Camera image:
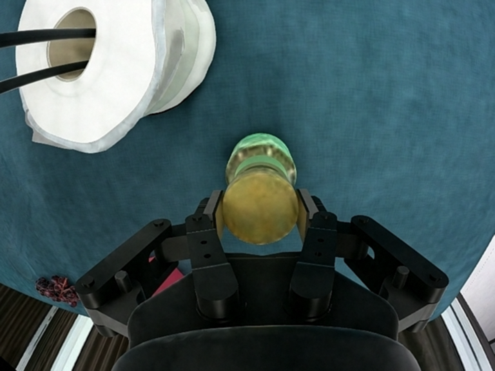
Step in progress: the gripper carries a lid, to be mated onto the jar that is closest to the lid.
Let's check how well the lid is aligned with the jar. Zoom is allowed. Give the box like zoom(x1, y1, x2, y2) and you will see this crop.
zoom(210, 110, 340, 240)
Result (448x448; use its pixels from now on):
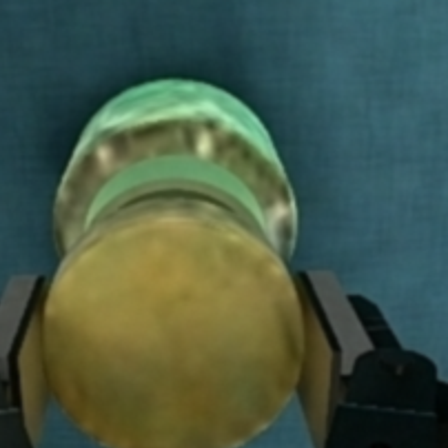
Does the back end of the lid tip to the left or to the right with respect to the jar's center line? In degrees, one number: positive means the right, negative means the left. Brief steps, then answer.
Leading end at (172, 318)
10 mm back along its center line: (172, 339)
If it were straight, that would be at (171, 347)
The difference has a component of 0.8 px to the right
At about 5.58 px/mm, that's 0.8 / 5.58 = 0.1 mm
Its back end leans asin(0.1 / 10) = 1° that way, so its leading end points to the left
=> +1
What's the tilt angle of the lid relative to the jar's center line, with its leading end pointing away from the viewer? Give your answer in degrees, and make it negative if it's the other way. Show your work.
If it were straight, the lid would be seen about 32° from end-on
It's seen about 22° from end-on
Its back end leans 32 - 22 = 10° toward the viewer, so its leading end points away from the viewer
=> +10
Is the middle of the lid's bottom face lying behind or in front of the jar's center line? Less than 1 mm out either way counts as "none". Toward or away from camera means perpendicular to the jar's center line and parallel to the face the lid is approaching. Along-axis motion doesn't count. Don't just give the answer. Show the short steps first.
Leading end at (172, 318), jar at (174, 266)
Gap along the axis ≈ 26.5 mm
Pushed straight on, it lands at (172, 253)
Its miss has a component of 14.0 px toward the viewer
Scale that way ≈ 4.04 px/mm
Offset = 14.0 / 4.04 = 3.5 mm
=> in front
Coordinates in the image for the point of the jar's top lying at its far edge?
(173, 347)
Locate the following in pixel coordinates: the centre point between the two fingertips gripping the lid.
(172, 330)
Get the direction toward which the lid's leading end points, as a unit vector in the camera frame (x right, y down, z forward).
[0.04, -0.31, 0.95]
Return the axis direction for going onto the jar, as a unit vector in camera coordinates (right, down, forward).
[0.05, -0.47, 0.88]
